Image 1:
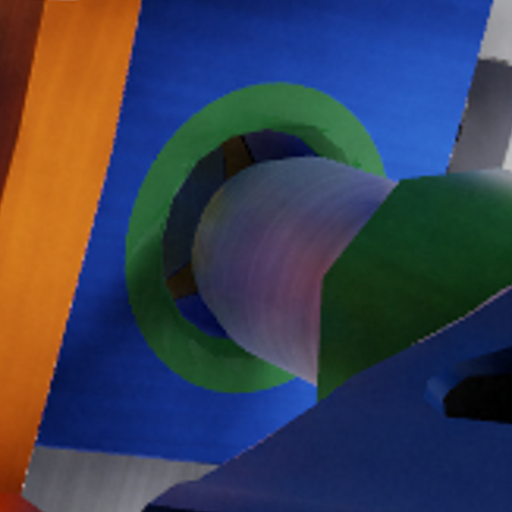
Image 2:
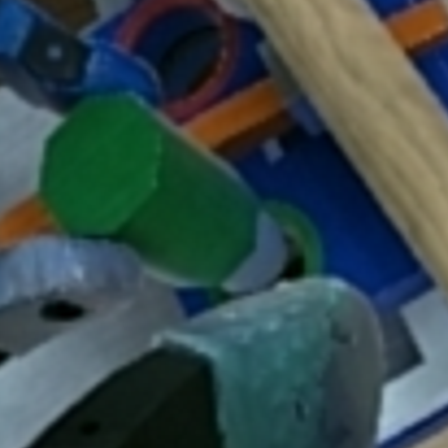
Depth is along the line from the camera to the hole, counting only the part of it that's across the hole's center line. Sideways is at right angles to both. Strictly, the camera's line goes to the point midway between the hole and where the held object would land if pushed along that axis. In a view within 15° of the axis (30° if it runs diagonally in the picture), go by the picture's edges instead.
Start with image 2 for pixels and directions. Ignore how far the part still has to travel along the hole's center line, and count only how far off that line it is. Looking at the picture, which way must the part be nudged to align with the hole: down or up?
Down
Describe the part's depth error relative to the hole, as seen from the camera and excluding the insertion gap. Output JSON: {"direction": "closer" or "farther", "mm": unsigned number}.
{"direction": "farther", "mm": 1.4}
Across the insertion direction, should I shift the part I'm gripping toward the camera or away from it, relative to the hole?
I should shift it toward the camera.
